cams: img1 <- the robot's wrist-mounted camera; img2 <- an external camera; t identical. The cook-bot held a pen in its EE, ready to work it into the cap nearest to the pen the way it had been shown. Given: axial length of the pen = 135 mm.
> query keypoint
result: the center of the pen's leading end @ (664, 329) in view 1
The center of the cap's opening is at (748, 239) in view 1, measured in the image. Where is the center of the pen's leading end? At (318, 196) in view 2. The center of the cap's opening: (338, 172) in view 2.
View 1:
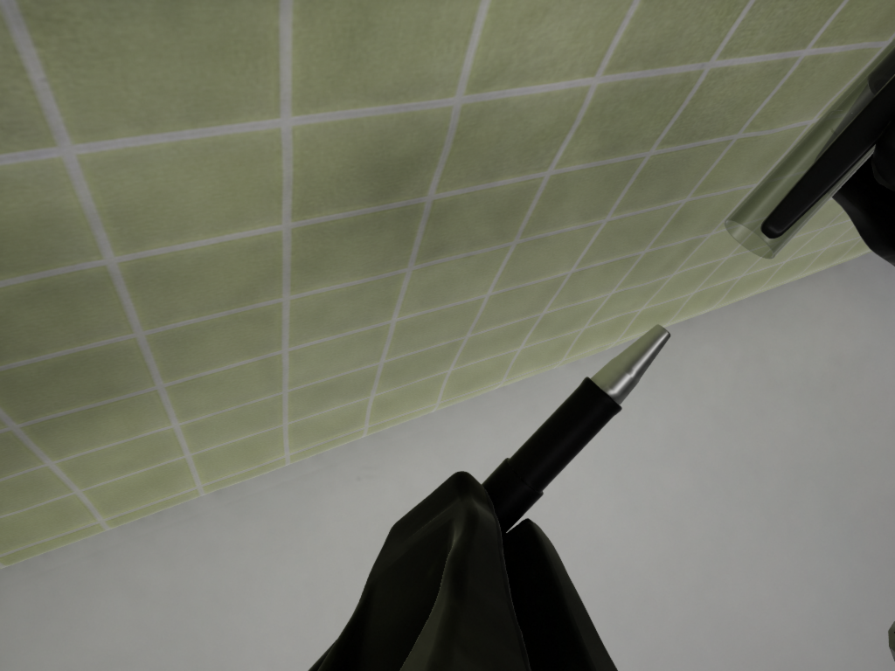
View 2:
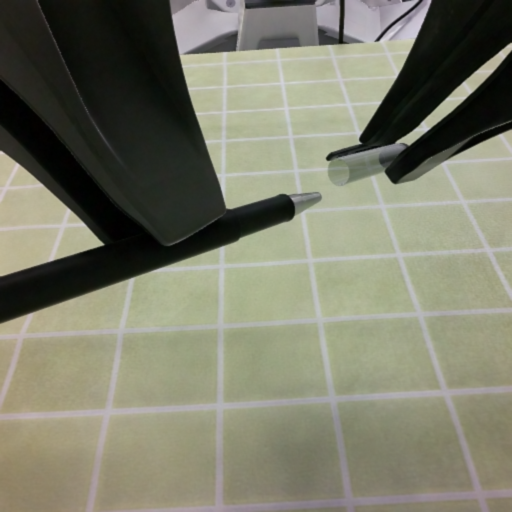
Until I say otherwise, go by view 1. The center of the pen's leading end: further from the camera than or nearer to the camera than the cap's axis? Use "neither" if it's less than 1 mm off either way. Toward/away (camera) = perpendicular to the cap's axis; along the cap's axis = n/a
further

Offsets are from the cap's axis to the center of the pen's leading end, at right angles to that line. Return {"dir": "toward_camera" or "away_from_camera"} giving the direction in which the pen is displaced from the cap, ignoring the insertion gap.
{"dir": "away_from_camera"}

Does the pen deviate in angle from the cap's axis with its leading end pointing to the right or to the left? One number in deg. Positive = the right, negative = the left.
0
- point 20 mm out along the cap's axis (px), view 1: (662, 330)
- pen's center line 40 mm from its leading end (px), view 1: (512, 488)
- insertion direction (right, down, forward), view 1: [0.66, -0.74, -0.12]
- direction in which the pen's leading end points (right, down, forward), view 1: [0.67, -0.74, -0.11]
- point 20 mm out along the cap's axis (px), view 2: (300, 183)
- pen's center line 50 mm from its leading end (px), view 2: (189, 238)
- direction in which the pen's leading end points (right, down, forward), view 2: [0.73, -0.29, 0.62]
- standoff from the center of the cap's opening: 19 mm
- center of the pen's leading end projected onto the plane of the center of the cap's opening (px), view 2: (353, 185)
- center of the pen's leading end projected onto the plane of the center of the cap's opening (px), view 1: (739, 249)

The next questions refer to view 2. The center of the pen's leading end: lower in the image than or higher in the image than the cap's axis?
lower

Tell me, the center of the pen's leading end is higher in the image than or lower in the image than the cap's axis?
lower

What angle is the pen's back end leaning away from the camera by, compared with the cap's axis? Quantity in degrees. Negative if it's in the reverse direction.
1
